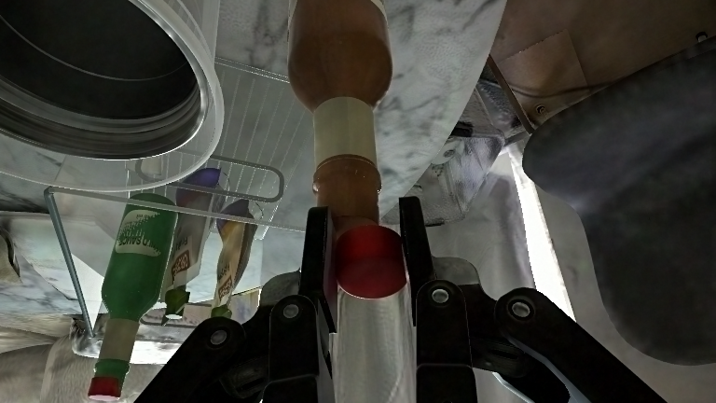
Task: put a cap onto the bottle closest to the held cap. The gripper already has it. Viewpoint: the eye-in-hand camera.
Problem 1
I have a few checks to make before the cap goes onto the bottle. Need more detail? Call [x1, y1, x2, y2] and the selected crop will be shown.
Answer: [270, 140, 440, 310]
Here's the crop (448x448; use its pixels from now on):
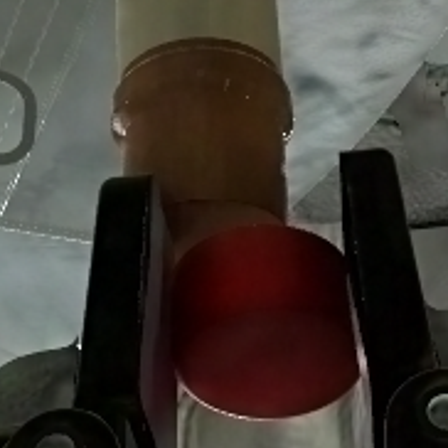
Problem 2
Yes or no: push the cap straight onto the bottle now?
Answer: No. Swing the cap's tail end 12° to the far side, pivoting on its leading end. Shift the cap 7.0 mm left and 2.5 mm to the far side. Then guide it straight on.
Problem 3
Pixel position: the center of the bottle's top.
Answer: (207, 242)
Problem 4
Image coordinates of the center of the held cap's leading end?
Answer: (262, 288)
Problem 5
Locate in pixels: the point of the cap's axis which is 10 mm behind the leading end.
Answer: (264, 352)
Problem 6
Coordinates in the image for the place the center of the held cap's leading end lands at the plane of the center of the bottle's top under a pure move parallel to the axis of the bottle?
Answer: (259, 231)
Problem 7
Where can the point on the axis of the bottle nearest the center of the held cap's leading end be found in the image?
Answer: (208, 299)
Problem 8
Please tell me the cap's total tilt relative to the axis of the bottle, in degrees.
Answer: 12°
